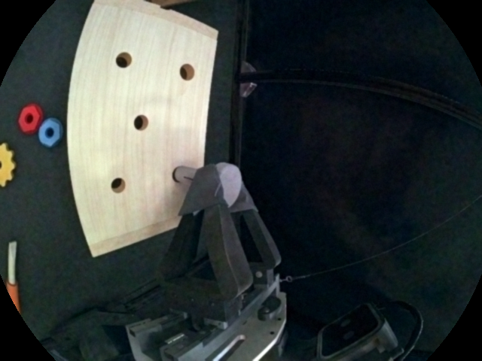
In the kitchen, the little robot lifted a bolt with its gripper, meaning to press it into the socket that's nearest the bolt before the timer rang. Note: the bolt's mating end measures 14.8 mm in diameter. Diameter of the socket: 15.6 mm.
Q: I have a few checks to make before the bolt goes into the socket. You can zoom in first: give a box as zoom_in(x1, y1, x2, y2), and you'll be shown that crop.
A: zoom_in(160, 110, 260, 210)
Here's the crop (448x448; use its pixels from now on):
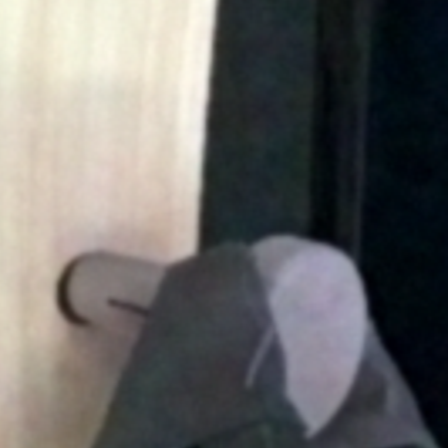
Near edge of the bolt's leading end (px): (70,273)
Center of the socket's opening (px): (87,289)
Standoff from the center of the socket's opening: 4.0 mm

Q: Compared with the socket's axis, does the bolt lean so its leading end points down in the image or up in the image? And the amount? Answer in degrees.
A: 5 degrees down

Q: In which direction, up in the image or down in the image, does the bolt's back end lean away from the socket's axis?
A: Up
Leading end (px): (94,284)
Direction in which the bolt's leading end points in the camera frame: [-0.85, -0.21, 0.48]

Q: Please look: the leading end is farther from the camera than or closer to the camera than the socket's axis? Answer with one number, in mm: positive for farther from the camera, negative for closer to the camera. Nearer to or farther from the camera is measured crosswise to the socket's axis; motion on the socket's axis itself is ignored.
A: -1.7

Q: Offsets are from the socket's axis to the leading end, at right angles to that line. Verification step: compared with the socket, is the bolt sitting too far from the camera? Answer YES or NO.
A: NO
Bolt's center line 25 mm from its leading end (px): (181,310)
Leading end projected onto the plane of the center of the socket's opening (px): (84,280)
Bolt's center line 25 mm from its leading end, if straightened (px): (170,317)
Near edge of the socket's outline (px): (59,277)

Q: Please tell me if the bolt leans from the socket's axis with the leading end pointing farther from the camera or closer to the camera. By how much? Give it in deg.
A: 5 degrees closer
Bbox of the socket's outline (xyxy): [56, 252, 117, 325]
